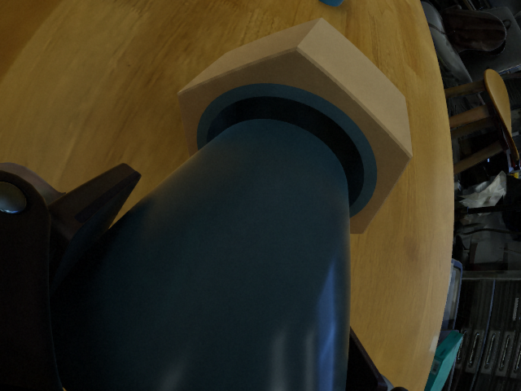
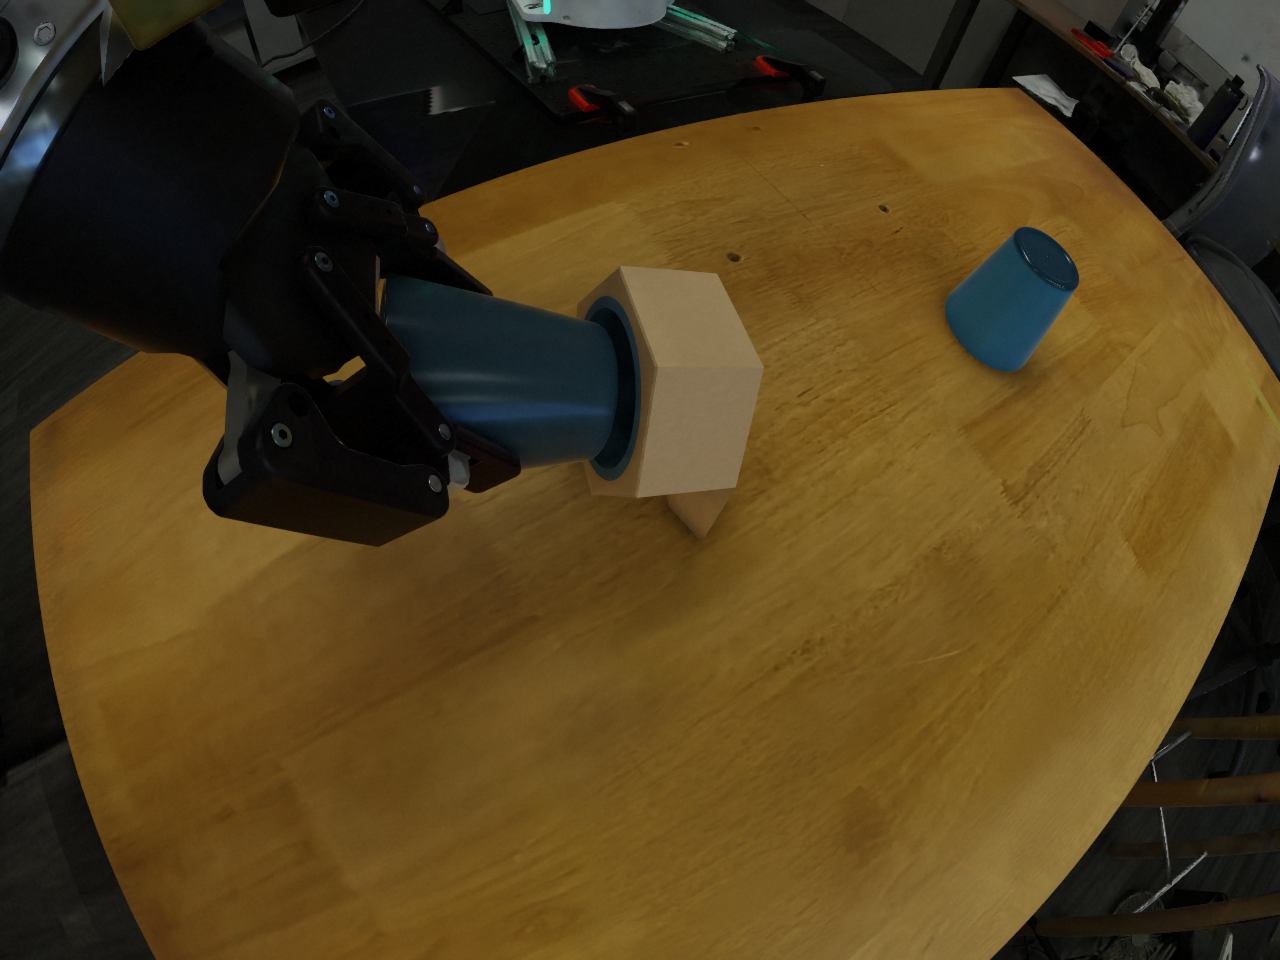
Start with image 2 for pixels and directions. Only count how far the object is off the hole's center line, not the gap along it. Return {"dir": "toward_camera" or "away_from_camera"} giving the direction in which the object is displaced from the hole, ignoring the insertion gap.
{"dir": "away_from_camera"}

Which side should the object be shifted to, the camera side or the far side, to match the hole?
The camera side, 0.8 mm.

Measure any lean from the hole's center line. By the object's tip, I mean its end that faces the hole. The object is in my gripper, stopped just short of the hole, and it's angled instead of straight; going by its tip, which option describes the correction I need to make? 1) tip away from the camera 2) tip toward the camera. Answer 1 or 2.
2

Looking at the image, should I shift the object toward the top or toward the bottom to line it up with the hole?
Shift it toward the top of the image.

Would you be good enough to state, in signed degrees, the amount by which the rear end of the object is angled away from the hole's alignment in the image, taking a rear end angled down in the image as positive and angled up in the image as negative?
-5°

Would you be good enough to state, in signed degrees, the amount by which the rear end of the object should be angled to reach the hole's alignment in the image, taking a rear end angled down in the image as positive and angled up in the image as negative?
+5°

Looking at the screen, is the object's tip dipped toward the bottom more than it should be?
Yes
